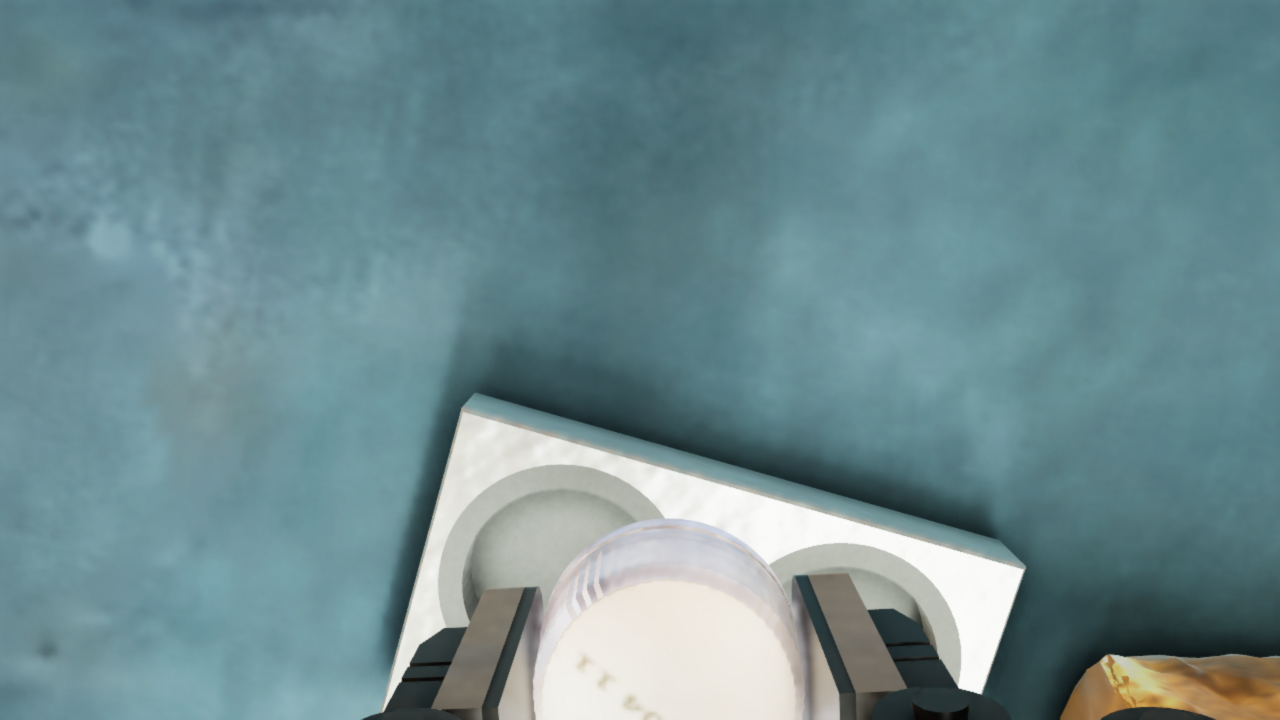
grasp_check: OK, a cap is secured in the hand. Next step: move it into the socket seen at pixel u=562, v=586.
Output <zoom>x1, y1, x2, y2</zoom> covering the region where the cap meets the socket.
<zoom>320, 70, 970, 720</zoom>
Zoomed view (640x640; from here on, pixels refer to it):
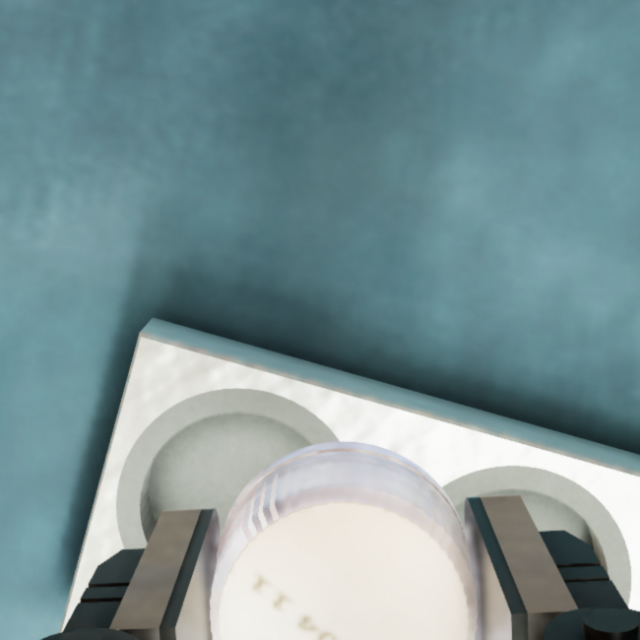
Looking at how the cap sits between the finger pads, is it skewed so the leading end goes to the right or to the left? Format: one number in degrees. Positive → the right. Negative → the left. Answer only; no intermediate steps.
0
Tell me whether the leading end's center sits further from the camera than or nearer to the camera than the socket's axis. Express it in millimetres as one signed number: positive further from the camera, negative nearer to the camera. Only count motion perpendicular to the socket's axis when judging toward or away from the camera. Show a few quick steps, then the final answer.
Leading end at (343, 561), socket at (238, 508)
Gap along the axis ≈ 43.6 mm
Pushed straight in, it lands at (338, 464)
Its miss has a component of 52.9 px nearer to the camera
Scale that way ≈ 5.66 px/mm
Offset = 52.9 / 5.66 = 9.3 mm
Answer: -9.3
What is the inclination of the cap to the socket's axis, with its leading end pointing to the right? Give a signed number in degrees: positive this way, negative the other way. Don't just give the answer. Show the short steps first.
Leading end at (343, 561)
10 mm back along its center line: (344, 592)
If it were straight, that would be at (344, 592)
The difference has a component of 0.6 px to the left
At about 8.08 px/mm, that's 0.6 / 8.08 = 0.1 mm
Its rear end leans asin(0.1 / 10) = 1° that way, so its leading end points to the right
Answer: 1
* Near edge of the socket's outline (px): (246, 412)
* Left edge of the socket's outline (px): (139, 499)
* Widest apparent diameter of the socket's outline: 197 px
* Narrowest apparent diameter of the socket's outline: 189 px
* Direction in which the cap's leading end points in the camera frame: [0.01, -0.14, 0.99]
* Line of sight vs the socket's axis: 19 deg
